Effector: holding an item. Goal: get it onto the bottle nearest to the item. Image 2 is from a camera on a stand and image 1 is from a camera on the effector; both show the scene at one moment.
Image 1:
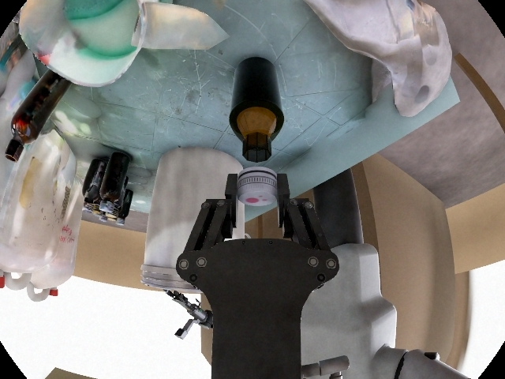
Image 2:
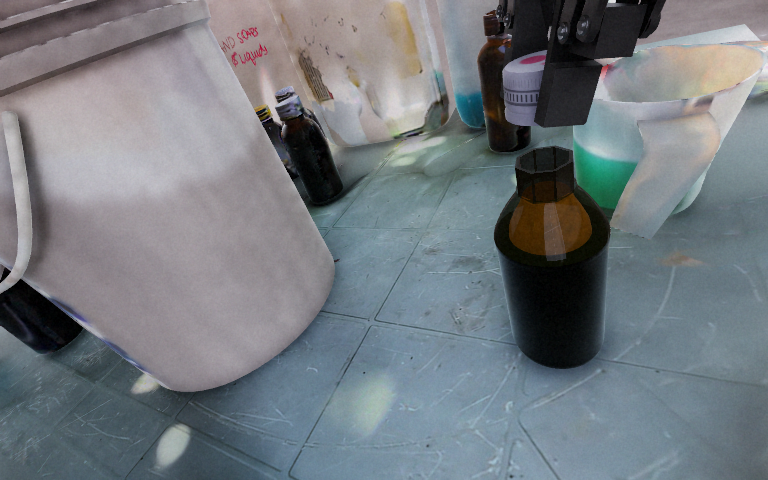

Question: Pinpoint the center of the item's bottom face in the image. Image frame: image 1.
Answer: [257, 176]

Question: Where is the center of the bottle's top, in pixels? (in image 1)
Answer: [257, 155]

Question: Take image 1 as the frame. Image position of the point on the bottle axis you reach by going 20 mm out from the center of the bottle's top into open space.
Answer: [257, 177]

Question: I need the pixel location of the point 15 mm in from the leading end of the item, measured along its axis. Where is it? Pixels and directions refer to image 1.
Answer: [257, 194]

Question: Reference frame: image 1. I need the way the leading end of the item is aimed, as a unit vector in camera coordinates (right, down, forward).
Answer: [0.01, -0.90, 0.43]

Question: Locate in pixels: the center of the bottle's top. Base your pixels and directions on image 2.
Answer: [543, 158]

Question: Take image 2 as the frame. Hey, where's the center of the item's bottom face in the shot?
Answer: [544, 110]

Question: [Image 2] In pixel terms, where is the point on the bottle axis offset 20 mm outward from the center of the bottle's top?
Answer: [540, 112]

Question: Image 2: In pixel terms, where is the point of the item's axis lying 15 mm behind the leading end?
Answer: [543, 69]

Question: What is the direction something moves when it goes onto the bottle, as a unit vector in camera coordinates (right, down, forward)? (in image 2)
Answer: [0.30, 0.77, 0.56]

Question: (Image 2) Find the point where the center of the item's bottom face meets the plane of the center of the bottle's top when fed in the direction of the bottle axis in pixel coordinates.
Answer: [548, 157]

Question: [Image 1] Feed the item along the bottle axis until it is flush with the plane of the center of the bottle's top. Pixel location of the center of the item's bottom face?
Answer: [257, 154]

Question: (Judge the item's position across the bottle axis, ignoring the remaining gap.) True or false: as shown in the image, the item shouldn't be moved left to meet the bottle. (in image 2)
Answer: False

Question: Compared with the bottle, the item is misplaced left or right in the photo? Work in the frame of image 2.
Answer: Right
